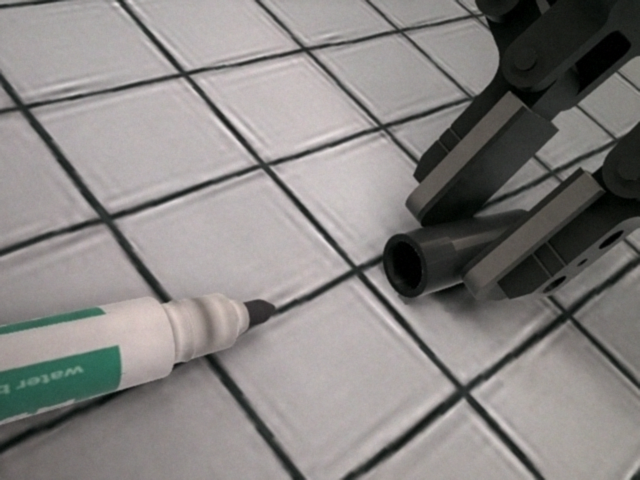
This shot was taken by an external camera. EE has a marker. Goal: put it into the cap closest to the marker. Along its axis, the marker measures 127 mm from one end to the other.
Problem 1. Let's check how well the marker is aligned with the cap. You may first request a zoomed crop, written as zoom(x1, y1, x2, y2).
zoom(180, 90, 560, 470)
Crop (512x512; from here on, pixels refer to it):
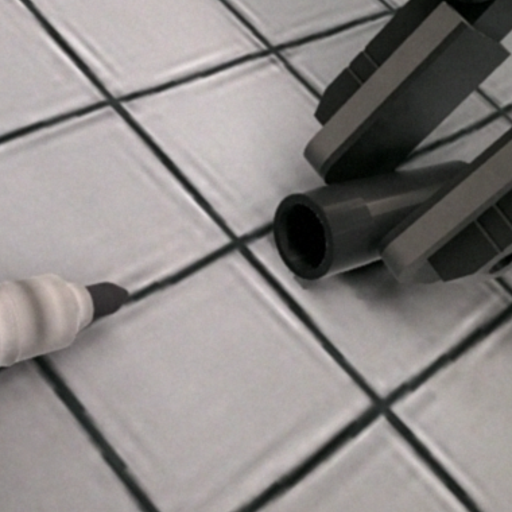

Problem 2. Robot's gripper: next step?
Tilt the marker's back end 3 deg away from the camera, pivoting on its leading end. Shift the marker 4.2 mm away from the camera. Then slide it straight in.

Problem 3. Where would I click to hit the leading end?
x=126, y=293

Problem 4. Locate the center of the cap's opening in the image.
x=301, y=237

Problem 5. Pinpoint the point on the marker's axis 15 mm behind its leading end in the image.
x=39, y=314

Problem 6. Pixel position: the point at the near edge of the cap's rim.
x=324, y=230

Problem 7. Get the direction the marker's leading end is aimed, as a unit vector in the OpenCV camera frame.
[0.78, -0.14, 0.61]

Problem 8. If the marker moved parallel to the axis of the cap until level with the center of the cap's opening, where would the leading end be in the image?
x=318, y=239

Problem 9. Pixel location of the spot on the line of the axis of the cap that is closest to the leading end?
x=111, y=289

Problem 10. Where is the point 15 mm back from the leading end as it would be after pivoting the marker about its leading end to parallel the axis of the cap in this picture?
x=38, y=318
